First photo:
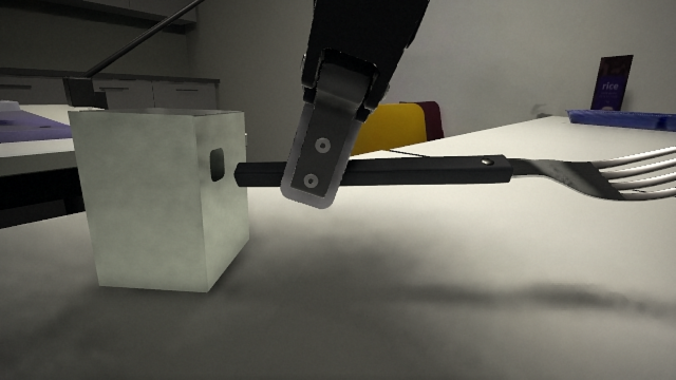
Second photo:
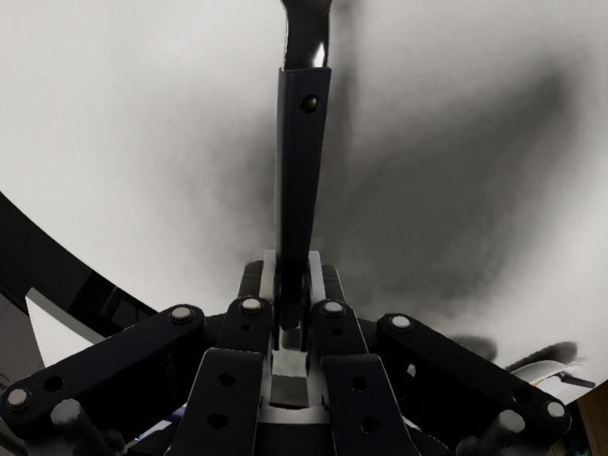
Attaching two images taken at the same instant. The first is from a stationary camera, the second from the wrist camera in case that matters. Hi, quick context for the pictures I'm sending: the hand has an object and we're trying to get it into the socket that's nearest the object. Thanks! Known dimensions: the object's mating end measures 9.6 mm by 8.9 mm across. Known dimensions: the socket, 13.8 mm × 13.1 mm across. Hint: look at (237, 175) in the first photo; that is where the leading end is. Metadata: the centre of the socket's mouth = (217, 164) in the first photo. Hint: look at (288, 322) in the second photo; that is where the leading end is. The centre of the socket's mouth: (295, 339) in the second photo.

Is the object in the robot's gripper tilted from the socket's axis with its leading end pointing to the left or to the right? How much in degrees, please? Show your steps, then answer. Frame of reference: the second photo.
Leading end at (288, 322)
50 mm back along its center line: (292, 251)
If it were straight, that would be at (295, 245)
The difference has a component of 2.3 px to the left
At about 2.81 px/mm, that's 2.3 / 2.81 = 0.8 mm
Its back end leans asin(0.8 / 50) = 1° that way, so its leading end points to the right
Answer: right, 1°
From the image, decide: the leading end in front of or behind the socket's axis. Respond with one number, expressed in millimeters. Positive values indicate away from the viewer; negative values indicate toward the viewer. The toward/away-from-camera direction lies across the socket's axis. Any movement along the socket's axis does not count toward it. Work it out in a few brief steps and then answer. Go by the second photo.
The second photo: leading end at (288, 322), socket at (295, 339)
The first photo: leading end at (237, 175), socket at (217, 164)
Let g be the gap along the axis, d the offset away from the second photo's camera, and s the offset to the right in the second photo
s ≈ -4.6 mm
In the second photo it looks 7.5 mm out along the axis: 0.51 g + 0.86 d + 0.03 s = 7.5
In the first photo it looks 8.1 mm out along the axis: 0.92 g + 0.08 d - 0.38 s = 8.1
Solving: g = 6.5 mm, d = 5.0 mm
Answer: +5.0
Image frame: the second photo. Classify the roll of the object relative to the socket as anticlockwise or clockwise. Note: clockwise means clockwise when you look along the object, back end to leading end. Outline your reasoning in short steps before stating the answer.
Across its leading end, its midline runs from (279, 325) to (296, 319)
Matched to the socket, that would run from (278, 321) to (297, 323)
So it's rolled about 29° anticlockwise
Answer: anticlockwise
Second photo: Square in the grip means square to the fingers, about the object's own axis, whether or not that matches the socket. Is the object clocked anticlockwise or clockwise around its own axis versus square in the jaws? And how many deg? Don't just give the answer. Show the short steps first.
Across its leading end, its midline runs from (279, 325) to (296, 319)
Square in the fingers, that would run from (278, 322) to (297, 322)
So it's rolled about 23° anticlockwise
Answer: anticlockwise, 23°
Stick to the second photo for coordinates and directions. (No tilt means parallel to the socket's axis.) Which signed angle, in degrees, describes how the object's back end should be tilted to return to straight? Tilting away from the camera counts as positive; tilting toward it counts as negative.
+4°
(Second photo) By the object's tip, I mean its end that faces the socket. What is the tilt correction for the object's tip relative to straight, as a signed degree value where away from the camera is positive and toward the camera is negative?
-4°
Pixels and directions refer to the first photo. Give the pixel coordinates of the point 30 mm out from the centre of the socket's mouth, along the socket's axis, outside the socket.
(290, 168)
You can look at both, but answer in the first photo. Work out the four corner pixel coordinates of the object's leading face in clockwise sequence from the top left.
(237, 160), (242, 175), (237, 189), (232, 174)
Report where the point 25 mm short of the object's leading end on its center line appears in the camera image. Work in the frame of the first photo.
(296, 173)
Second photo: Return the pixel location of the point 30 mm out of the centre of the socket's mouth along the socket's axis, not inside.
(300, 302)
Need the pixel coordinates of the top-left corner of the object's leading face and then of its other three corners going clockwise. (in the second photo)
(276, 318), (293, 312), (300, 326), (282, 332)
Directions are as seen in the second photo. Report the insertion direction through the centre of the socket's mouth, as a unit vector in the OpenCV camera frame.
[-0.09, 0.79, 0.61]
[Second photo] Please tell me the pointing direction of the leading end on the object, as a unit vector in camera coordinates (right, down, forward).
[-0.07, 0.75, 0.66]
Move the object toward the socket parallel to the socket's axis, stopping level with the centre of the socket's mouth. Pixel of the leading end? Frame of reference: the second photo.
(287, 329)
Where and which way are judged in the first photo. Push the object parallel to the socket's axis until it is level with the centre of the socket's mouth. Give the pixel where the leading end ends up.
(222, 174)
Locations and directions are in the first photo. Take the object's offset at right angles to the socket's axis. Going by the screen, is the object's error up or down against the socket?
The error is down on the screen.
